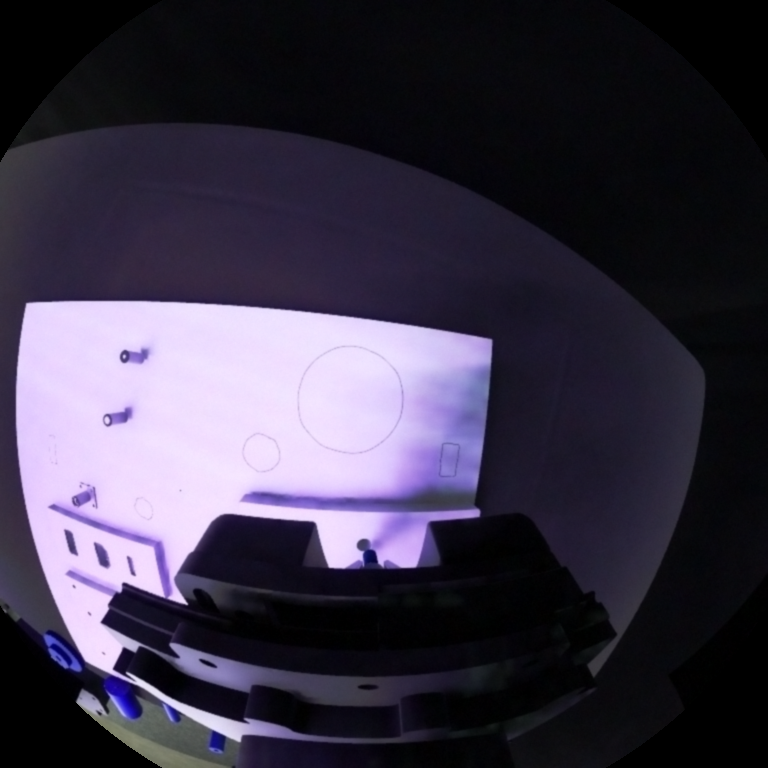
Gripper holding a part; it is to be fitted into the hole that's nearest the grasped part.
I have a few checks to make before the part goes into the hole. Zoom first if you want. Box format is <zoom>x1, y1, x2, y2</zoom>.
<zoom>320, 490, 420, 590</zoom>
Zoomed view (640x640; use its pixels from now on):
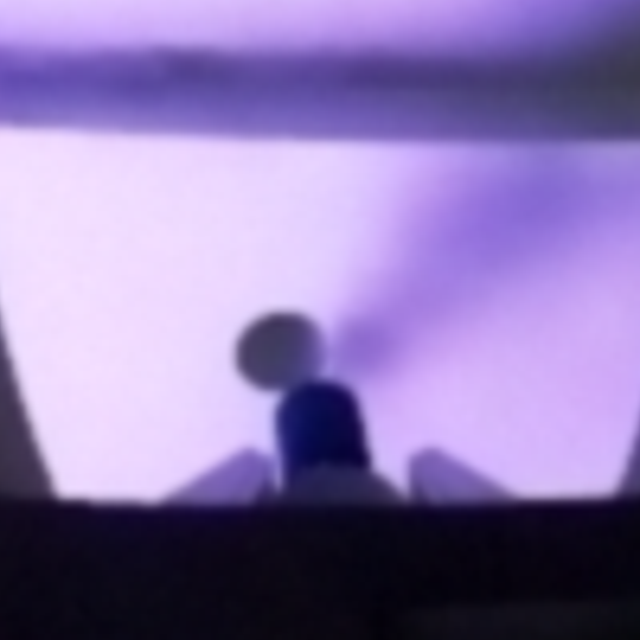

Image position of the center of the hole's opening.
(283, 352)

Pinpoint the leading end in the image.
(317, 413)

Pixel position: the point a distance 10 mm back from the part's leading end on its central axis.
(326, 466)

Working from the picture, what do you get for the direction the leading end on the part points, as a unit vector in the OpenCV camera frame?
[-0.12, 0.05, 0.99]

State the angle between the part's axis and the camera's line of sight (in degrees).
29

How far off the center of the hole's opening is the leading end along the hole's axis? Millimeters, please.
7.0 mm

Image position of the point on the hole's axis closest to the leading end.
(294, 389)

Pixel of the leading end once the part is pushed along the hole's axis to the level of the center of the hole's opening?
(305, 376)

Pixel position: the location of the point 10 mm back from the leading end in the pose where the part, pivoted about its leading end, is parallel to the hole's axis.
(335, 470)

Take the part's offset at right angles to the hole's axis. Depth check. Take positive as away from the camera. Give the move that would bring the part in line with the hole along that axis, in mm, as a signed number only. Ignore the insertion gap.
-3.3

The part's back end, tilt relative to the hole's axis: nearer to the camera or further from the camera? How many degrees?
4° nearer

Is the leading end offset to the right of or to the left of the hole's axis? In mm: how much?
1.3 mm right

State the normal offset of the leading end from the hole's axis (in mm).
3.5
